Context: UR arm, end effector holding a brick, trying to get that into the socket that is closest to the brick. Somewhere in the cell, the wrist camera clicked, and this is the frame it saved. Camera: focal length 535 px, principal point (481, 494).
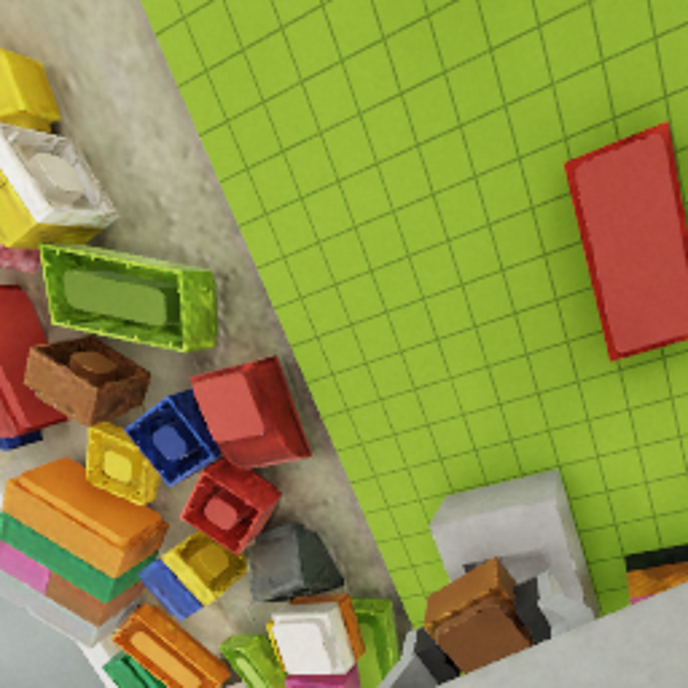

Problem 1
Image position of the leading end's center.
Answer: (484, 605)
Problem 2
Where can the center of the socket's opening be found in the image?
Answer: (513, 592)
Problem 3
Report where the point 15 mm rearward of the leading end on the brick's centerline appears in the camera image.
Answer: (485, 629)
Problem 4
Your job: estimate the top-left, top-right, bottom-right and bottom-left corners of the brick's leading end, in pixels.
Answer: (427, 596), (496, 555), (540, 613), (473, 650)
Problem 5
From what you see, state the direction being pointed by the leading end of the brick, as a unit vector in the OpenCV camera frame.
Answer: [-0.01, -0.41, 0.91]
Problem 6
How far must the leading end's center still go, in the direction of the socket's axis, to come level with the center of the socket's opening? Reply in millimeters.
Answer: 14 mm
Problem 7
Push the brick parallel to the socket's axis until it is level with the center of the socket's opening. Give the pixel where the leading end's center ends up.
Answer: (490, 585)
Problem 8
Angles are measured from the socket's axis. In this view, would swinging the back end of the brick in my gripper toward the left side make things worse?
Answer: No
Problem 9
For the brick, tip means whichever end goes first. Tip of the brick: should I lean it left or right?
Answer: Right.
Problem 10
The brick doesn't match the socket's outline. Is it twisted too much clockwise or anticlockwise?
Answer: anticlockwise
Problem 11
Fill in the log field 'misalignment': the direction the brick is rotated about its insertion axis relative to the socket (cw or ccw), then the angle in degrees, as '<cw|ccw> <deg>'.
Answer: ccw 16
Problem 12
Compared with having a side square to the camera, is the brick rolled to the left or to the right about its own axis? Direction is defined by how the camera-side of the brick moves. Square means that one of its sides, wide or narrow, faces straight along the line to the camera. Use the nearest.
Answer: left
